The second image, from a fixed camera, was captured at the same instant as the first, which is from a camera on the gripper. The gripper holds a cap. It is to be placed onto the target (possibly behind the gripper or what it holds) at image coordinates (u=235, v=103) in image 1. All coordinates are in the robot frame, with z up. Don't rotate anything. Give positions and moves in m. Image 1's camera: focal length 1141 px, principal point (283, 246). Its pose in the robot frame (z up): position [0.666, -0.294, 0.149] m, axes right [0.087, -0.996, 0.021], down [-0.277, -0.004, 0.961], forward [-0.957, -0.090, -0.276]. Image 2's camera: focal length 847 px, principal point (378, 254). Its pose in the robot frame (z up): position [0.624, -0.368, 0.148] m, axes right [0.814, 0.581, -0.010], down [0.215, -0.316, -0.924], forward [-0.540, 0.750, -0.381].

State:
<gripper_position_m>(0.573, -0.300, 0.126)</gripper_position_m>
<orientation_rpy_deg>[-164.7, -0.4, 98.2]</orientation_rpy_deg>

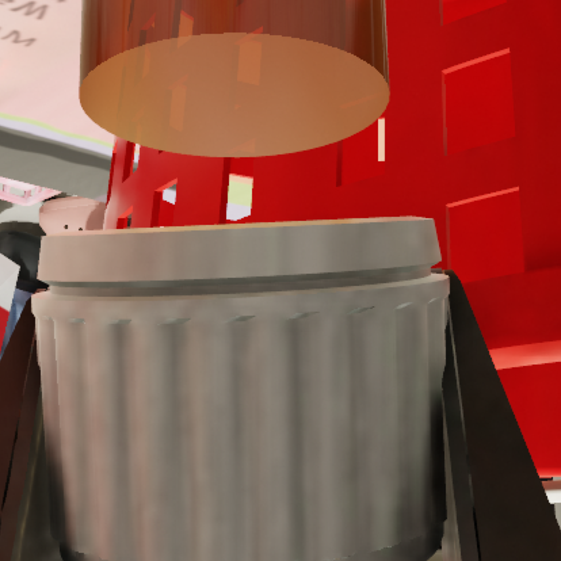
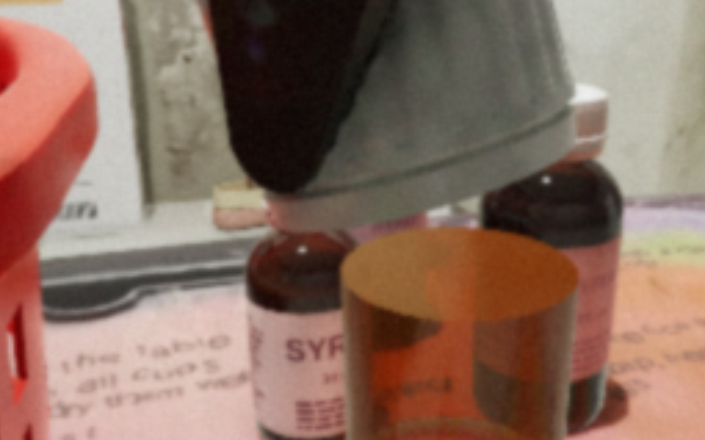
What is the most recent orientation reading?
[-164.7, -0.4, 98.2]

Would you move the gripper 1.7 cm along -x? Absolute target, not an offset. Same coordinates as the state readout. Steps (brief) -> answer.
Now at (0.573, -0.300, 0.126)
Move by (-0.017, 0.000, 0.000)
x: 0.573 - 0.017 = 0.556
y: -0.300 + 0.000 = -0.300
z: 0.126 + 0.000 = 0.126
Answer: (0.556, -0.300, 0.126)

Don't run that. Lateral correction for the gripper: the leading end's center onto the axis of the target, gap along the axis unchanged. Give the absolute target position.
(0.577, -0.300, 0.126)
